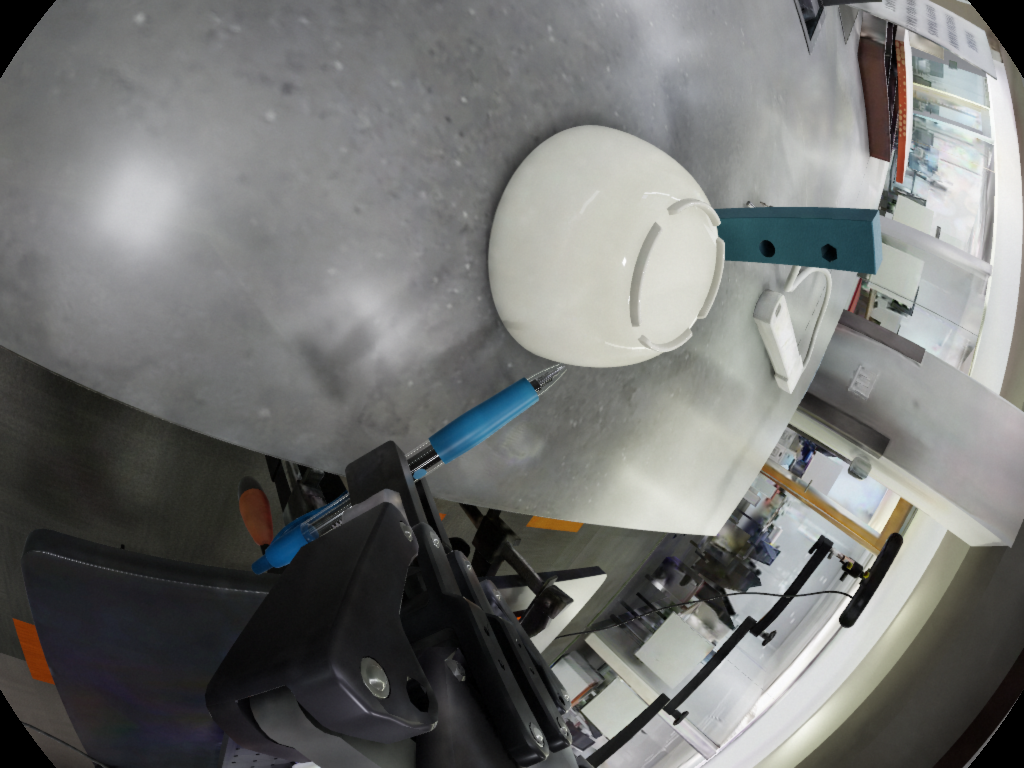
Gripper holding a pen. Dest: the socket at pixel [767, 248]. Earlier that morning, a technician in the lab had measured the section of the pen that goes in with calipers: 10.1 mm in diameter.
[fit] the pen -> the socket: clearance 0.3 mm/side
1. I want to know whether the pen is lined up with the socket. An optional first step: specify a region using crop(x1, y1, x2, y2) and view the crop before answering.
crop(430, 110, 820, 500)
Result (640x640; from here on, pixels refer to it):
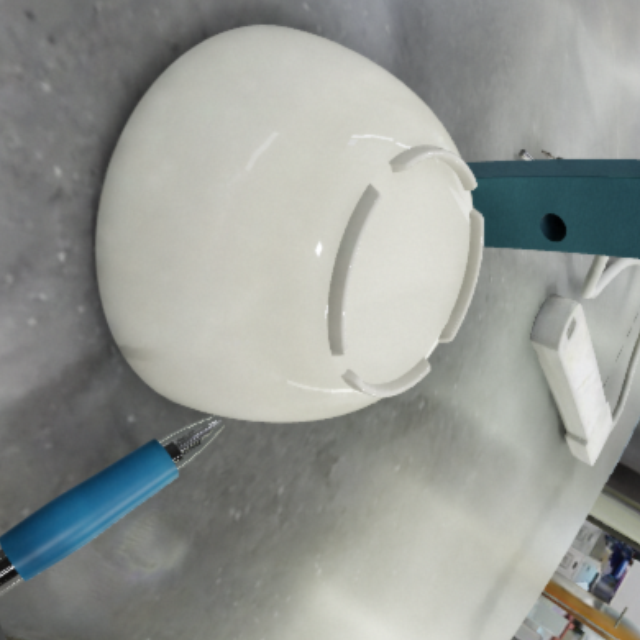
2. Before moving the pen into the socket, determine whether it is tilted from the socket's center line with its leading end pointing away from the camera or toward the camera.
Toward
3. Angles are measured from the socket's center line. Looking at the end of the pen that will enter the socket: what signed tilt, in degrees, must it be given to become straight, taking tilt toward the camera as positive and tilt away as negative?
-9°
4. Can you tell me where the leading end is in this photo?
(219, 421)
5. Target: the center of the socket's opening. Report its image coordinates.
(553, 227)
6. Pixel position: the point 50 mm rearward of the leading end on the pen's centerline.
(28, 548)
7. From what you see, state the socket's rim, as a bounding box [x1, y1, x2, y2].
[540, 213, 566, 241]
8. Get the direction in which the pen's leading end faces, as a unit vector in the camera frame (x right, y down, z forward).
[0.83, -0.54, 0.15]
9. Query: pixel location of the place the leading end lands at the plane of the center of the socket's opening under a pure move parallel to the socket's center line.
(533, 192)
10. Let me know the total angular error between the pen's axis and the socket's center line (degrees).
9°
